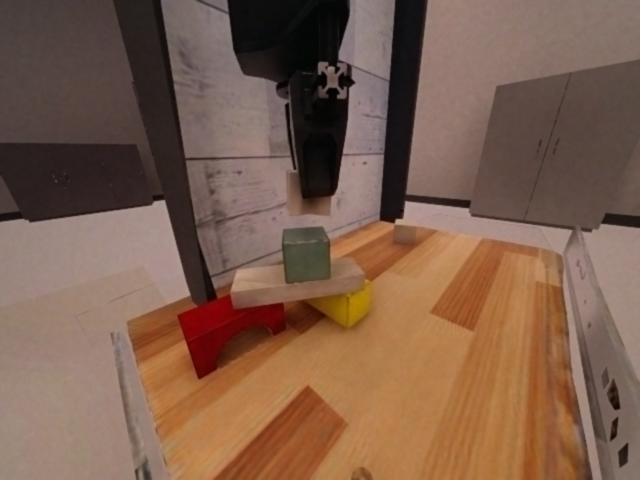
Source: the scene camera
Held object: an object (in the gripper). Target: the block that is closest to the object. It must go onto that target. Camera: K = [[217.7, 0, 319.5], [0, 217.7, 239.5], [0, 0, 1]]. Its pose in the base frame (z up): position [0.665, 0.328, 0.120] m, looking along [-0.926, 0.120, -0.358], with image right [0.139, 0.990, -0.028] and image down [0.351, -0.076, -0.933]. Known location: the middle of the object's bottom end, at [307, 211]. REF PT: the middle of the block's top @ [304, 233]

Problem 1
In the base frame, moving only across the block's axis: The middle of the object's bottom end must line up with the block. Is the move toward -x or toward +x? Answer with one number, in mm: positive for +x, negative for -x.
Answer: -1.9
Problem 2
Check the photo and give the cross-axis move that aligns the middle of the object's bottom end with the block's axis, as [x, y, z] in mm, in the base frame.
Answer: [-1.9, -2.5, 0.0]
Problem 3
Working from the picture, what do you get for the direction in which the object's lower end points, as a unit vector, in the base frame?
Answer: [0.02, -0.06, -1.00]
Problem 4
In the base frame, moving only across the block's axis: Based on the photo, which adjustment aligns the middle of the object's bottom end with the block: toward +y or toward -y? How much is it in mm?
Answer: 2.5 mm -y
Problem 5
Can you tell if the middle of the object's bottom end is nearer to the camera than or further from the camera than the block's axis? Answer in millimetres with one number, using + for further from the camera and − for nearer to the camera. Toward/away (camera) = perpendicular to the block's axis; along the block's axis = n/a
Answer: -1.8
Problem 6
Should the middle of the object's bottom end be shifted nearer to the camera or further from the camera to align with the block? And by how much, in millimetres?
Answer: 1.8 mm further
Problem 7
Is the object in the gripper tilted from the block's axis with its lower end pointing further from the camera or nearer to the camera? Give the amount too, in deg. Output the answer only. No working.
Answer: 1° nearer
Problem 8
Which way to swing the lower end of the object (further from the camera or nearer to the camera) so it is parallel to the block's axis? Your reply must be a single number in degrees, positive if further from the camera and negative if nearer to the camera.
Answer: 1
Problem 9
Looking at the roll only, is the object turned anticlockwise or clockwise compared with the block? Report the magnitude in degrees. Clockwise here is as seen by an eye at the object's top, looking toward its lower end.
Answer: 2° anticlockwise
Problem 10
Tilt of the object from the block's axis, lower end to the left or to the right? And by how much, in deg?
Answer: 4° left
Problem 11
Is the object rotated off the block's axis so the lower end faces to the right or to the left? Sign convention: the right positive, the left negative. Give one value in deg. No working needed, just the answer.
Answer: -4
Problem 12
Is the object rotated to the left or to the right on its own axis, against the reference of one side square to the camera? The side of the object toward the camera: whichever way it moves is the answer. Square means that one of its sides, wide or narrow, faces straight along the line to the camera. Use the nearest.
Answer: right
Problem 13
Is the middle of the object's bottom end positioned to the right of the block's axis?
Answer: yes
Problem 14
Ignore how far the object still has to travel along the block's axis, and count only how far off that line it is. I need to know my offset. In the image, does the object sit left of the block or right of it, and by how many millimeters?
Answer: Right of it, 2.6 mm
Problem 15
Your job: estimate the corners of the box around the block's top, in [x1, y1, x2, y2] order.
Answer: [281, 225, 330, 243]
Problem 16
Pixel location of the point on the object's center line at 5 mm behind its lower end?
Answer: [307, 203]
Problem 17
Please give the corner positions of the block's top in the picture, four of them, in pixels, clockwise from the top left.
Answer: [282, 228], [323, 225], [330, 239], [281, 243]
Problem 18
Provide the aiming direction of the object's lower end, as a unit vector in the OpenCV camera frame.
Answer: [-0.03, 0.94, 0.34]
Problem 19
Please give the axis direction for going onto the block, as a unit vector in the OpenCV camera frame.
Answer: [0.03, 0.93, 0.36]
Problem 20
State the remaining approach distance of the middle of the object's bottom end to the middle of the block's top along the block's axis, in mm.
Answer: 15.3 mm
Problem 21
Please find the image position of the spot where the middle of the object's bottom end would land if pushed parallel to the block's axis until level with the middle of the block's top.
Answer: [308, 234]
